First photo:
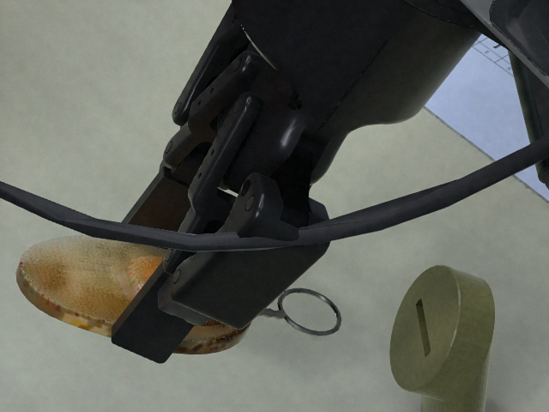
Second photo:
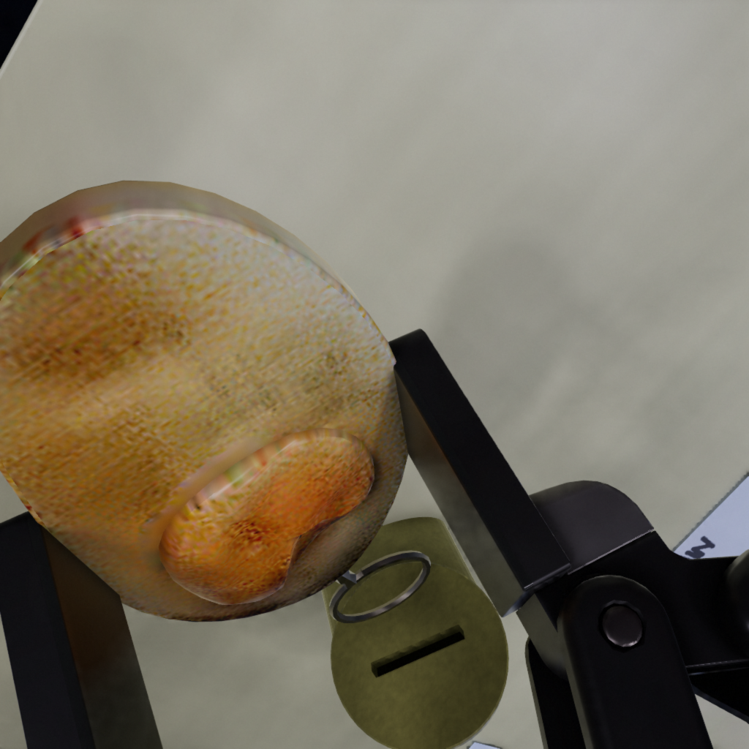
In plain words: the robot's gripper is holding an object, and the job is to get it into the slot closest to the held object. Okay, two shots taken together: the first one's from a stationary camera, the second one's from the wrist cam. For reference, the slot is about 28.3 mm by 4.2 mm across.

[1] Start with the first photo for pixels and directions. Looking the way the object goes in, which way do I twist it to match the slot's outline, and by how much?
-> Clockwise, 6°
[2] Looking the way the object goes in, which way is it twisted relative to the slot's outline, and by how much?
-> Counterclockwise, 6°
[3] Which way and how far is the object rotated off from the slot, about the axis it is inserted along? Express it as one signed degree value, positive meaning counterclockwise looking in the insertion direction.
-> +6°
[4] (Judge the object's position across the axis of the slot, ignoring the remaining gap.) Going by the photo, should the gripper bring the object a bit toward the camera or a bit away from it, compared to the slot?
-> A bit toward the camera, 4 mm.
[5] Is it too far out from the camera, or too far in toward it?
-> Too far out from the camera, 4 mm.
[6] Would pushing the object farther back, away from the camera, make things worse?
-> Yes
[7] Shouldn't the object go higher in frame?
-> Yes
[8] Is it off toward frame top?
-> No
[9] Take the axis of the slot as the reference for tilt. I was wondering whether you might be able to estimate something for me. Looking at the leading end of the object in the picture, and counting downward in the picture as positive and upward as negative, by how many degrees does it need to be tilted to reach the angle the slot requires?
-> +7°
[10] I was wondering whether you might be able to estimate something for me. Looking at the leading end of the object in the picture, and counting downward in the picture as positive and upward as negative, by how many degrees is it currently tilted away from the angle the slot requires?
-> -7°
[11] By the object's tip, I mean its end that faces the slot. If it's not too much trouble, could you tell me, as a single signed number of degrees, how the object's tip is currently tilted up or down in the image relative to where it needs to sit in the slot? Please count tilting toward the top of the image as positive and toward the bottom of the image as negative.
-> +7°
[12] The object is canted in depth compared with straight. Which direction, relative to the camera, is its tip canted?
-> Toward the camera
